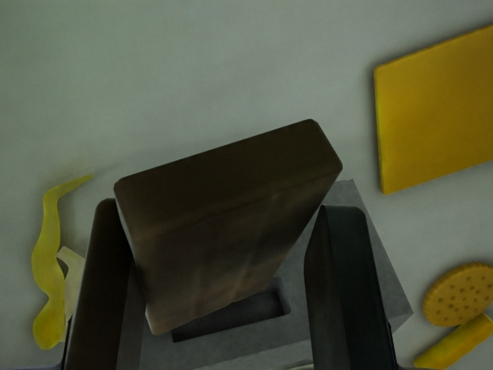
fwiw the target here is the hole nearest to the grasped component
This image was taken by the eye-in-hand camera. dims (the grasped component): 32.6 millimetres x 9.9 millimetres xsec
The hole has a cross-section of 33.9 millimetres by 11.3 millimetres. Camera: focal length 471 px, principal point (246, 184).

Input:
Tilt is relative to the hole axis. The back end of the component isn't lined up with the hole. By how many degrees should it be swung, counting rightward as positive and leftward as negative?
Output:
-6°
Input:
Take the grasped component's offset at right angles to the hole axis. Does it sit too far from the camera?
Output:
Yes.
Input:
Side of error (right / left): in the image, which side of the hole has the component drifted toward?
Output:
Left
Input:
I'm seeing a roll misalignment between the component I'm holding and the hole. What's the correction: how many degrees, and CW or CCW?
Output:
11° CW
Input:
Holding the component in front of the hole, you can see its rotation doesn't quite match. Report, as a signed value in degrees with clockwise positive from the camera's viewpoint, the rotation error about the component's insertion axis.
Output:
-11 degrees
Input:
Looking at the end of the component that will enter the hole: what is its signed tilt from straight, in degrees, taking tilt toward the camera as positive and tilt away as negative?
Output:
-6°
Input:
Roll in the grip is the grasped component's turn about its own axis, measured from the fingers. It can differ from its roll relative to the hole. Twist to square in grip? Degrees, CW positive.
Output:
+24°
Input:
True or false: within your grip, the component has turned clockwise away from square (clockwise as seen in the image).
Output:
False
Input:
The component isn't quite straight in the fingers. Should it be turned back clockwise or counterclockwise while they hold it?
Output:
It should be turned back clockwise, 24 degrees.
